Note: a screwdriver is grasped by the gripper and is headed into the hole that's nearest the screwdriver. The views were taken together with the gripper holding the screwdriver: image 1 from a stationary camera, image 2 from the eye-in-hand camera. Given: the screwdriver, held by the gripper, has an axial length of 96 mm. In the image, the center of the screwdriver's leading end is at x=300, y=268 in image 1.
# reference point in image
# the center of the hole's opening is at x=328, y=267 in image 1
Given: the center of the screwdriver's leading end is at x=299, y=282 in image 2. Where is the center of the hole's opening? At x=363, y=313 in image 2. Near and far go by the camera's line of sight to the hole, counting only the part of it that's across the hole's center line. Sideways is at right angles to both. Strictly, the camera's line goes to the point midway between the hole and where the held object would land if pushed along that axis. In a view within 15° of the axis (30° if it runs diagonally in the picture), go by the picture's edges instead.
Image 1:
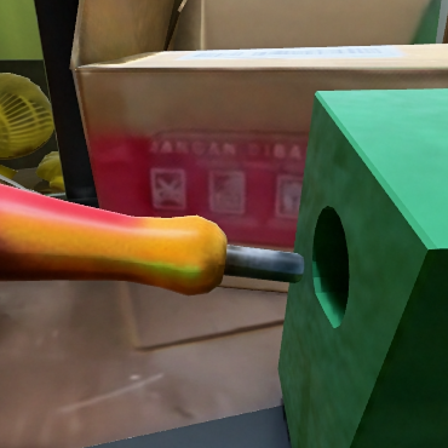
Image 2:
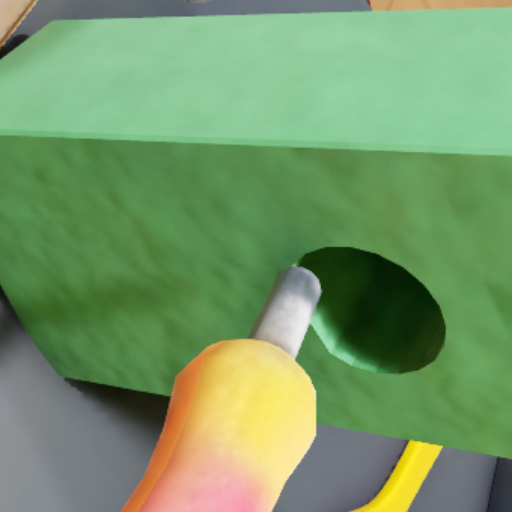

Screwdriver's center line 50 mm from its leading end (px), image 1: x=52, y=239
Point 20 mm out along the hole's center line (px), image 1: x=220, y=270
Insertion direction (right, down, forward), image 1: [1.00, -0.03, 0.03]
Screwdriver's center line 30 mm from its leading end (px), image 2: x=220, y=464
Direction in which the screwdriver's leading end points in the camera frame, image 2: [0.23, -0.60, 0.76]
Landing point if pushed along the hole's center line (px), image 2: x=309, y=267
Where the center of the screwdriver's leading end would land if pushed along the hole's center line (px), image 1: x=314, y=268

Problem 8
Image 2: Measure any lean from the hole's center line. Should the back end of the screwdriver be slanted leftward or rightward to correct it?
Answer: It should be slanted leftward.

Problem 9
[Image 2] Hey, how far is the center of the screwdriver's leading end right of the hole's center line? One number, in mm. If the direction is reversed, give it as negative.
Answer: -9

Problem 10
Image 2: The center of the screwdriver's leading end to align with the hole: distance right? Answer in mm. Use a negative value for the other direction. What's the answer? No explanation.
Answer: 9

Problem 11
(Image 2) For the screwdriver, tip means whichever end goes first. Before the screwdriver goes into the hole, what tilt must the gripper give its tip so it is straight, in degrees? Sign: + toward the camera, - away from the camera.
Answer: +7°

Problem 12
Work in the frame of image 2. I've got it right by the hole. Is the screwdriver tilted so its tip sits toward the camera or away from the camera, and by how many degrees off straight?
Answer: Tip away from the camera, 7°

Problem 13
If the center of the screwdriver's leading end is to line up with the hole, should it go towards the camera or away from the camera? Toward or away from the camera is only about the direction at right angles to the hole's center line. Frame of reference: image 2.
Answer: Away
